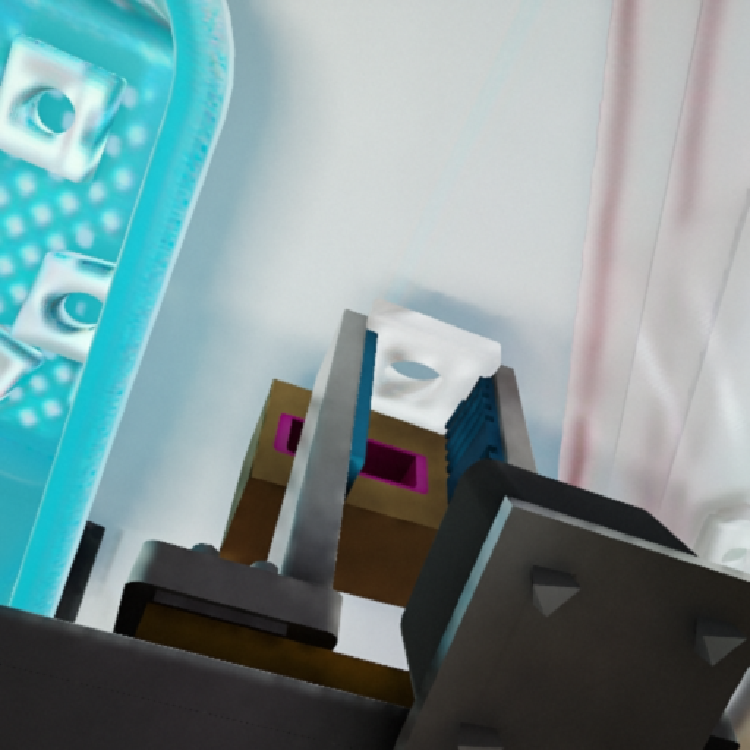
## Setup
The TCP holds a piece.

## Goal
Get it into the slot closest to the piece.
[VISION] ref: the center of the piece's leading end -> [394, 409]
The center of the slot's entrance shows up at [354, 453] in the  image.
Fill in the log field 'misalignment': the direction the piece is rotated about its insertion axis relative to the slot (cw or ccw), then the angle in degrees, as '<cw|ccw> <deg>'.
cw 3.4
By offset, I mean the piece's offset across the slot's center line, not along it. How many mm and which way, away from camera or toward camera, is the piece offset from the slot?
2.5 mm away from the camera.
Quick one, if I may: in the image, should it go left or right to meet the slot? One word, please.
left
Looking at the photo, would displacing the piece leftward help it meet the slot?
Yes
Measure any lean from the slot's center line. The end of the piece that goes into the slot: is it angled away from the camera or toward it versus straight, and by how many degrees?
Away from the camera, 6.4°
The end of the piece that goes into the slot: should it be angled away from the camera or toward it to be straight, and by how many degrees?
Toward the camera, 6.4°
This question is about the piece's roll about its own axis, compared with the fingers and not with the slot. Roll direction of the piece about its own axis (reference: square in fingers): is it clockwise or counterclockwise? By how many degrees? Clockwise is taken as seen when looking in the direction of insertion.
Clockwise, 1.5°
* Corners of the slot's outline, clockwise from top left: [292, 418], [416, 456], [417, 488], [285, 450]
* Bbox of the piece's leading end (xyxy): [338, 381, 446, 437]
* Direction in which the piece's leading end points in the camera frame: [-0.34, 0.67, 0.66]
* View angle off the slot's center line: 48.1°
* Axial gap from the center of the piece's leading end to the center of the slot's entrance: 18.0 mm
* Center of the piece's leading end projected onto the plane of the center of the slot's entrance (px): [369, 454]
